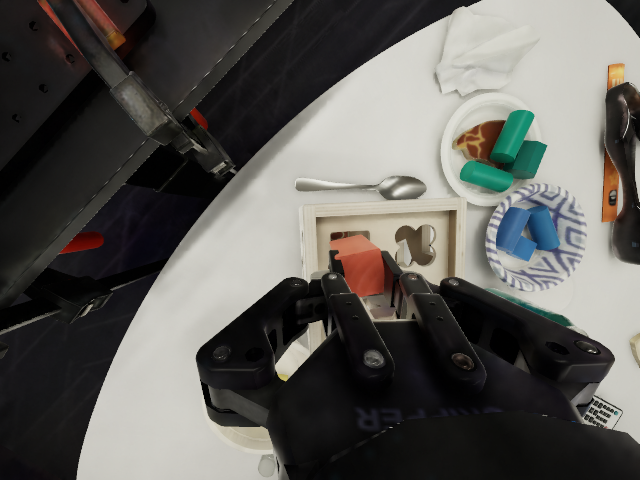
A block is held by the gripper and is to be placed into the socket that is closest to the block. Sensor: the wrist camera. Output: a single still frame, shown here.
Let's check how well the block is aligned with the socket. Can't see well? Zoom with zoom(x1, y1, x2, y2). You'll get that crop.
zoom(290, 210, 390, 310)
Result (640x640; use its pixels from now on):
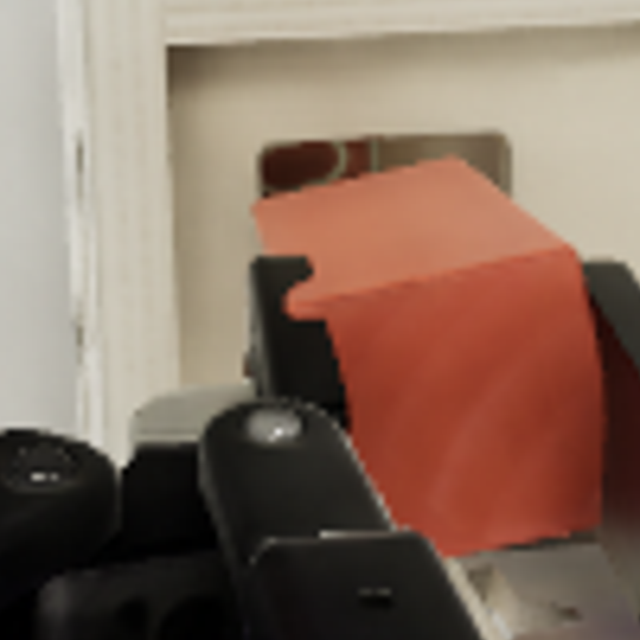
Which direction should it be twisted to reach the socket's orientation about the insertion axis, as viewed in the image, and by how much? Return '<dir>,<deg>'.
clockwise,11
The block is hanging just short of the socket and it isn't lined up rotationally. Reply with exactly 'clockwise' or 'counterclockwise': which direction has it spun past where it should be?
counterclockwise
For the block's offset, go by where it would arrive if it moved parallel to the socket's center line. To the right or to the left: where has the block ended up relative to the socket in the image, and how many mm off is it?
To the left, 2 mm
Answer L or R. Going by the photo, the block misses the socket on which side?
L
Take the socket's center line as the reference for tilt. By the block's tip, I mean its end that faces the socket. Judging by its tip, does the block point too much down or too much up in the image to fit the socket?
up
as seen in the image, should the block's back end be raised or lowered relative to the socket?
it should be raised.
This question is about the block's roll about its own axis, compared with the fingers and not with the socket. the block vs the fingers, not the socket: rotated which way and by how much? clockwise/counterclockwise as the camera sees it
counterclockwise, 13°
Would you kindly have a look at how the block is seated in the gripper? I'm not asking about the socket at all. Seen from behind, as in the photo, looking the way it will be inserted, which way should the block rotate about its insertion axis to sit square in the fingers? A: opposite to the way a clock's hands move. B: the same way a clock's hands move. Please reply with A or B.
B
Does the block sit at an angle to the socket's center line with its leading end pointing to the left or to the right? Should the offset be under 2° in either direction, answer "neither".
right
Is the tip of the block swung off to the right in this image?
Yes.
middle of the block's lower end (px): [377, 279]
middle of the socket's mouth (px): [387, 263]
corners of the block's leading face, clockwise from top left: [250, 200], [459, 152], [501, 356], [296, 403]
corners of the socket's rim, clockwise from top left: [256, 143], [508, 129], [513, 379], [266, 397]
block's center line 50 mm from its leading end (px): [440, 385]
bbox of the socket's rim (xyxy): [256, 129, 513, 397]
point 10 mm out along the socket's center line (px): [405, 276]
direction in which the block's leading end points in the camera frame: [-0.01, -0.16, 0.99]
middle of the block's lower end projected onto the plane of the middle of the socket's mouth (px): [373, 276]
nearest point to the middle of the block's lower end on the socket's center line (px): [391, 266]
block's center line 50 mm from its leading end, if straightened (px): [485, 363]
